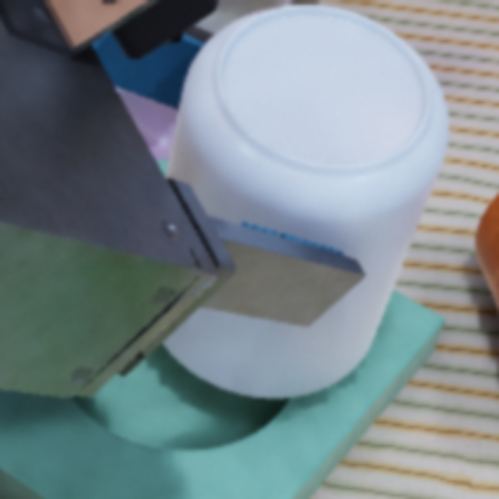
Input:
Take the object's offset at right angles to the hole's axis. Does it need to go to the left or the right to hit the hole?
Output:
left

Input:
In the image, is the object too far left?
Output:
No

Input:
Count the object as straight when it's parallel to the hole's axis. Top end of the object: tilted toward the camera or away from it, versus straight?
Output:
Toward

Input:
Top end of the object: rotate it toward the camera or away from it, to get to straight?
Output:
Away

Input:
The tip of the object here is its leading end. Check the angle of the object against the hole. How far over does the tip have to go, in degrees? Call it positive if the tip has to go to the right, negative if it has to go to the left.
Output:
+2°

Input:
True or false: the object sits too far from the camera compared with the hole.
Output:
True
